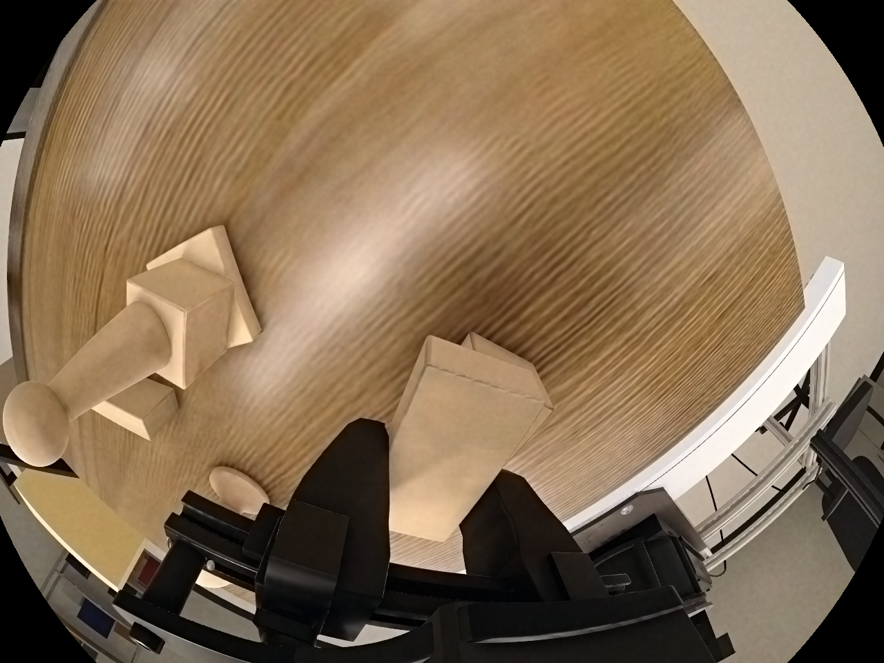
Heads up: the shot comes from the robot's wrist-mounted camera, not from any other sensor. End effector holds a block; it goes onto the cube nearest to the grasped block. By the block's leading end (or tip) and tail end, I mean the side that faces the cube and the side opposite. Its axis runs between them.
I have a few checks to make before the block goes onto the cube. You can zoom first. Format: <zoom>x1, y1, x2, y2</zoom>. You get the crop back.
<zoom>170, 160, 580, 570</zoom>
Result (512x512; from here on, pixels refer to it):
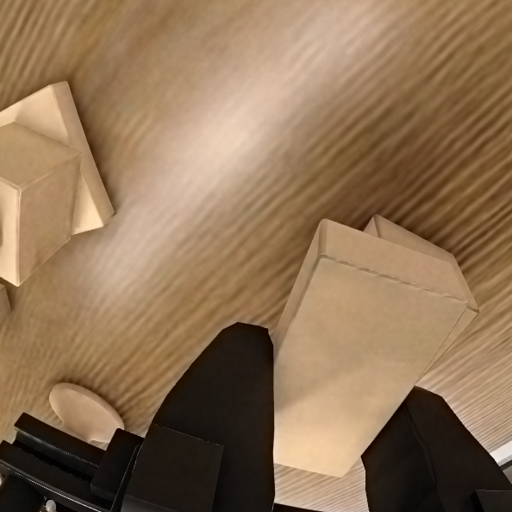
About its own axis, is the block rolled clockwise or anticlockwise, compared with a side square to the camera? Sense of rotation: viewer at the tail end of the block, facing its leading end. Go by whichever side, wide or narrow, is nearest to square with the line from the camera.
clockwise
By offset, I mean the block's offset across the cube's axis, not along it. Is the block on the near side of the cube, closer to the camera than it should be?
Yes
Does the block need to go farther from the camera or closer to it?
Farther from the camera, by 6.3 mm.
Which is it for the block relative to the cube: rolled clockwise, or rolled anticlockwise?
anticlockwise
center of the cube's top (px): (404, 334)
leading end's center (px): (333, 351)
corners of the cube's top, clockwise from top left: (387, 266), (483, 311), (415, 386), (324, 353)
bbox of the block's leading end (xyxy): [242, 216, 453, 436]
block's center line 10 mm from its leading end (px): (334, 383)
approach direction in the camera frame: [-0.01, -0.41, 0.91]
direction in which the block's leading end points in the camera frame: [-0.02, -0.40, 0.92]
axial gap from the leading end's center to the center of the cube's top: 10.4 mm
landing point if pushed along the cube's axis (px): (334, 322)
